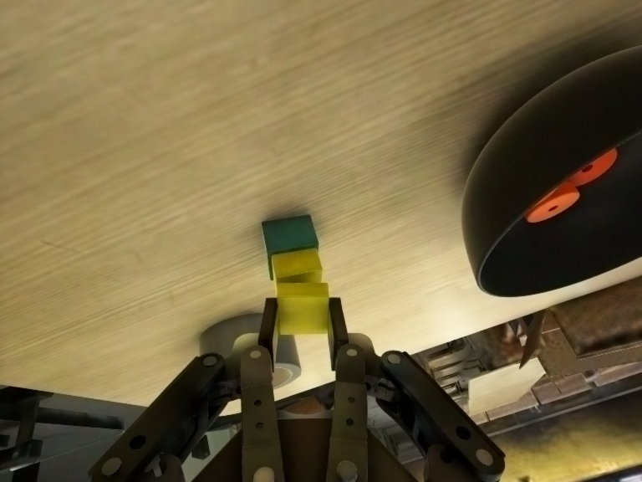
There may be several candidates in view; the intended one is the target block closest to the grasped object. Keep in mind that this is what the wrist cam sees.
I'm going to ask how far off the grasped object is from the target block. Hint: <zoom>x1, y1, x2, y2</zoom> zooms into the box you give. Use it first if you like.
<zoom>260, 240, 370, 350</zoom>
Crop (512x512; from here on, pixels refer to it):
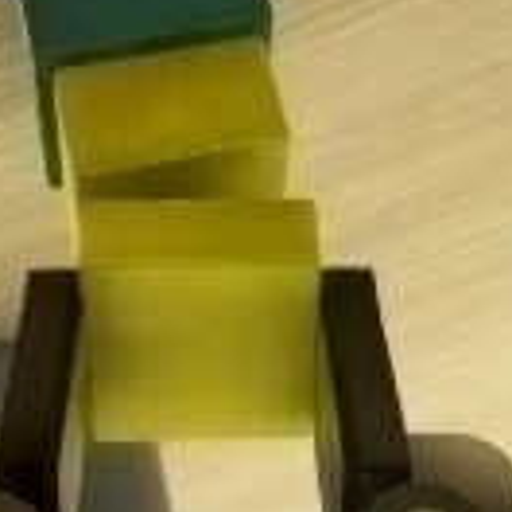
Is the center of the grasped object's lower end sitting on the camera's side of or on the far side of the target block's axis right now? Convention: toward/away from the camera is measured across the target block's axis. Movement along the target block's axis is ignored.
Camera's side
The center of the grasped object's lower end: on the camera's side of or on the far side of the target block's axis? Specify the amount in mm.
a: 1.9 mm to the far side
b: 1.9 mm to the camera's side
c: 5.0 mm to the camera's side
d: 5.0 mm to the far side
c
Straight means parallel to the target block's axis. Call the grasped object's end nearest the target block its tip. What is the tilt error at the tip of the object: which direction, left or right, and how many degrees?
Right, 10°
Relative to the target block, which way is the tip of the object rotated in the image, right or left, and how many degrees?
Right, 10 degrees
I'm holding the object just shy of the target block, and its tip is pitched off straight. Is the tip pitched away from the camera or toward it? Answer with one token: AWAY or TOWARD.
AWAY
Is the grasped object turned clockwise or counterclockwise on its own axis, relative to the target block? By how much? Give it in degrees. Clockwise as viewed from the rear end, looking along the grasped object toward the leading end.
0 degrees
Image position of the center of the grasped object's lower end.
(201, 289)
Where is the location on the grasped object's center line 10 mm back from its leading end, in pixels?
(201, 351)
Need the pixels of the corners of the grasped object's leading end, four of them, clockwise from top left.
(82, 196), (317, 194), (309, 373), (95, 376)
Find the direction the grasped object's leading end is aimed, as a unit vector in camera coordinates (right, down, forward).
[-0.04, -0.60, 0.80]
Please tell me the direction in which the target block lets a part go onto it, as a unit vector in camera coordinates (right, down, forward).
[-0.24, -0.79, 0.56]
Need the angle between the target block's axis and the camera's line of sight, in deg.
62 degrees
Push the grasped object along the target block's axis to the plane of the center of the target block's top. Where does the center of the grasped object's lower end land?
(181, 204)
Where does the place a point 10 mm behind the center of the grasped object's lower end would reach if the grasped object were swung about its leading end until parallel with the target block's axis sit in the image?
(218, 362)
